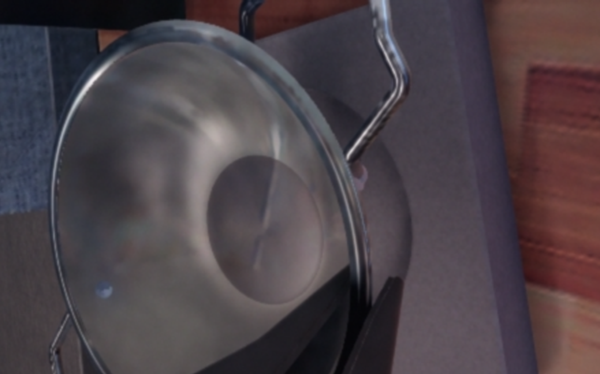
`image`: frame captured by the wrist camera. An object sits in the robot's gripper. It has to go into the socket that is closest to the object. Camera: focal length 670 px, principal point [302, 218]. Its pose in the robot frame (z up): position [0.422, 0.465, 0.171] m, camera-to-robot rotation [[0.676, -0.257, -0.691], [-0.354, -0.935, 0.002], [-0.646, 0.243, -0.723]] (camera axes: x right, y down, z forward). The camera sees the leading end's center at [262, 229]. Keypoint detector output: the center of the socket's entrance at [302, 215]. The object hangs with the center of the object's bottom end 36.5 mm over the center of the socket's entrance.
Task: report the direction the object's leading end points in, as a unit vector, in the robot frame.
[-0.09, -0.05, -0.99]
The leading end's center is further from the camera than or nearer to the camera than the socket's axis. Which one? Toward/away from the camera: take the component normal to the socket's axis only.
Nearer
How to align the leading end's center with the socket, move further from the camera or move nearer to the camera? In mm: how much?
20 mm further
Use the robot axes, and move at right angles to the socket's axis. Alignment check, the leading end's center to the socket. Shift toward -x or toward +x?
-x
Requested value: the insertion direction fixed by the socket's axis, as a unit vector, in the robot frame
[0.00, 0.00, -1.00]
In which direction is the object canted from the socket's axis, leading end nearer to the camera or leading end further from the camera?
Further
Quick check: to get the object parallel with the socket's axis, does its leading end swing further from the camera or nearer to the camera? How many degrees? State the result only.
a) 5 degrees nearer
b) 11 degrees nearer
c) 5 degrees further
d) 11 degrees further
a
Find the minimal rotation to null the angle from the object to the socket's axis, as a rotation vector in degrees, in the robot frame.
[3, -5, 0]
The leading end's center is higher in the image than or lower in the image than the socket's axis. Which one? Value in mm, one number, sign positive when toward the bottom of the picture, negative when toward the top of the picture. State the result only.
0
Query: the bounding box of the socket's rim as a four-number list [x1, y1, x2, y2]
[215, 87, 412, 334]
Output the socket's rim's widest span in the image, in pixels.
255
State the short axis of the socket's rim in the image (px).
186
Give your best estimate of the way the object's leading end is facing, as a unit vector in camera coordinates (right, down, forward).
[0.60, -0.17, 0.78]
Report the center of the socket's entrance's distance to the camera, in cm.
20.9 cm
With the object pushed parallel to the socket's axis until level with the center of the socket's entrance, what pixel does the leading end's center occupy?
[348, 197]
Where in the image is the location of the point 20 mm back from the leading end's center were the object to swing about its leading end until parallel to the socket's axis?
[203, 251]
